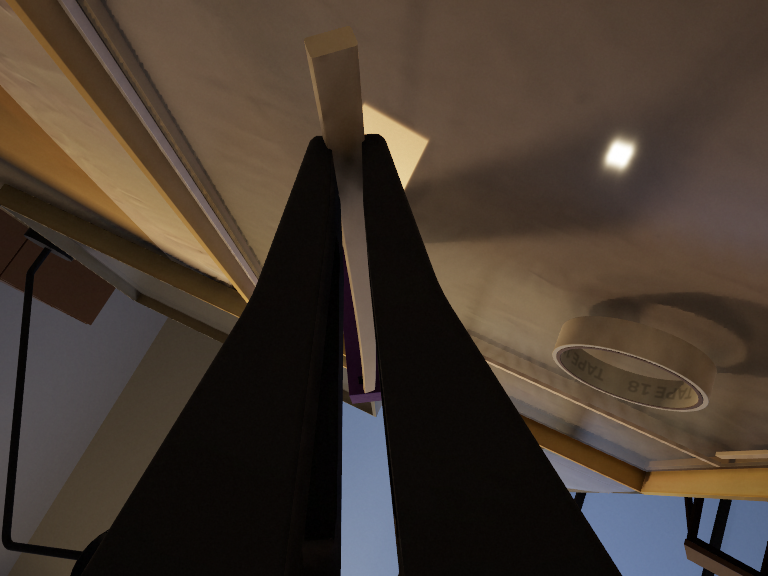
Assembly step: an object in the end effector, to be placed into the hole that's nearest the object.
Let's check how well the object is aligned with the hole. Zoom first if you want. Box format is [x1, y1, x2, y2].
[320, 330, 420, 430]
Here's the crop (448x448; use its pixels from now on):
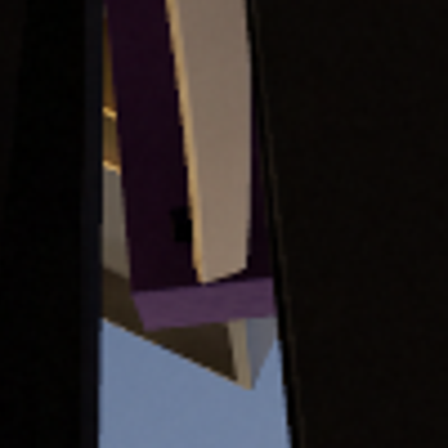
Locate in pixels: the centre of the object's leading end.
(220, 263)
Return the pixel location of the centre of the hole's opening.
(199, 222)
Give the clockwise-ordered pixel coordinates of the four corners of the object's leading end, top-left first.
(193, 259), (239, 243), (247, 268), (201, 284)
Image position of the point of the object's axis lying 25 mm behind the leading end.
(216, 227)
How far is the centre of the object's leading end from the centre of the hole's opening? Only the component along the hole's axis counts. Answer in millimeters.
Can't tell exactly from nearly end-on: roughly 0 to 11 mm. A look from the side would settle it.
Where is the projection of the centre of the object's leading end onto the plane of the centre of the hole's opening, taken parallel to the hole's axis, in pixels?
(220, 267)
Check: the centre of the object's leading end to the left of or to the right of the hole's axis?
right
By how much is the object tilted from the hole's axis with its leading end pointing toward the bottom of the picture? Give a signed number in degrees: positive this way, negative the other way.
1
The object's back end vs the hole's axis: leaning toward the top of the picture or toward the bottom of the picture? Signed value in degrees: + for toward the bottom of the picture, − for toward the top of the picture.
-1
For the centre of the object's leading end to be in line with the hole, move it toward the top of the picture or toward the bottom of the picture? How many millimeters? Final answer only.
5.5 mm up
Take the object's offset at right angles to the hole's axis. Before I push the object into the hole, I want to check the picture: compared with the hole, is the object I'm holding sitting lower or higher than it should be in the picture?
lower
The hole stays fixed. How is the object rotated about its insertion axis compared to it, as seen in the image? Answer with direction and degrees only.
counterclockwise 13 degrees
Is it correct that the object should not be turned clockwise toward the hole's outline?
No
